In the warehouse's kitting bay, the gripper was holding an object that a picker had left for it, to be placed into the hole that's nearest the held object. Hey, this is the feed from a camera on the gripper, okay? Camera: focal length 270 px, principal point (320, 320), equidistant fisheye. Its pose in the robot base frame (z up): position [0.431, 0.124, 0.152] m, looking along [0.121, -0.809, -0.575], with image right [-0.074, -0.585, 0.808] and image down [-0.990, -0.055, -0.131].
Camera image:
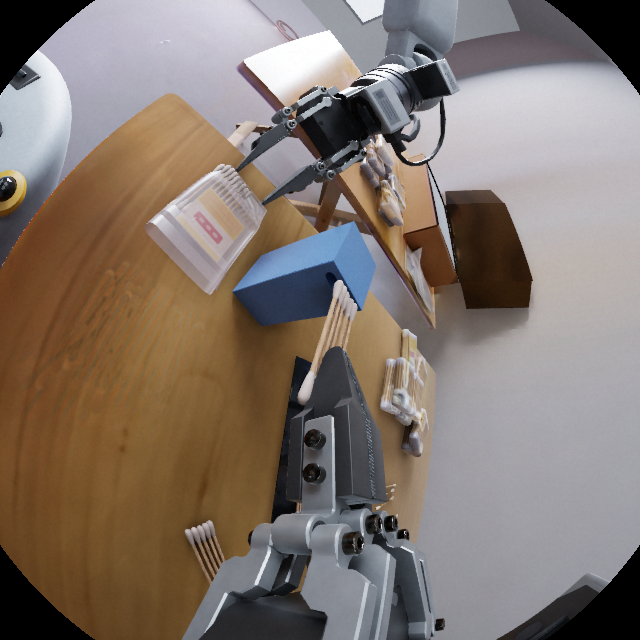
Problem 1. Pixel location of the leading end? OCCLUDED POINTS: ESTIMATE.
(347, 293)
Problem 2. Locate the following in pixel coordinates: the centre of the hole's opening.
(336, 287)
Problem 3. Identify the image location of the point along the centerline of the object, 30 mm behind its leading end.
(335, 335)
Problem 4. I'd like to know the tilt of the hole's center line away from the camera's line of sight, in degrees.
44 degrees
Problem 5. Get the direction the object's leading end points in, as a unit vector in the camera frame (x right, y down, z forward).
[0.24, -0.70, 0.67]
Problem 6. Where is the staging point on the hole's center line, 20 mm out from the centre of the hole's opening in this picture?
(325, 313)
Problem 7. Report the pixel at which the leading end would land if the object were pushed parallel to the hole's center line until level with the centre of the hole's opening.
(348, 288)
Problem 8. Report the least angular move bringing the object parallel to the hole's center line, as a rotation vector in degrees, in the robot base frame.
[-4, -4, 0]
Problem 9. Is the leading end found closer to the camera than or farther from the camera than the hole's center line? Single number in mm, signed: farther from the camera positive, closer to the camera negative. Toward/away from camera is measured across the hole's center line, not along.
-3
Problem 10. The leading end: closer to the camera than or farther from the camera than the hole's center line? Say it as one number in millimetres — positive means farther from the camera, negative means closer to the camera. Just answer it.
-3
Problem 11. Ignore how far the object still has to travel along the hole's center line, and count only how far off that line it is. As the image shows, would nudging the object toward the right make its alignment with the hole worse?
Yes
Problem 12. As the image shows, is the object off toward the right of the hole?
Yes
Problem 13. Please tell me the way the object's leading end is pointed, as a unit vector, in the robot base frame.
[0.76, -0.64, -0.10]
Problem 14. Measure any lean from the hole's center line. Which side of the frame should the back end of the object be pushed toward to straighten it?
Left
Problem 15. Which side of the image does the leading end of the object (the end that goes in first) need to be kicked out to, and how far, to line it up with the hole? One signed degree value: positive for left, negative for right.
-4°
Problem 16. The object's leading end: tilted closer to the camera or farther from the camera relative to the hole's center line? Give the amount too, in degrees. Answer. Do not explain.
farther, 4 degrees
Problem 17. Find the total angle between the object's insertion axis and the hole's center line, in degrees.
6 degrees
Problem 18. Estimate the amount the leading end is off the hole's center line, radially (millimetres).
7 mm
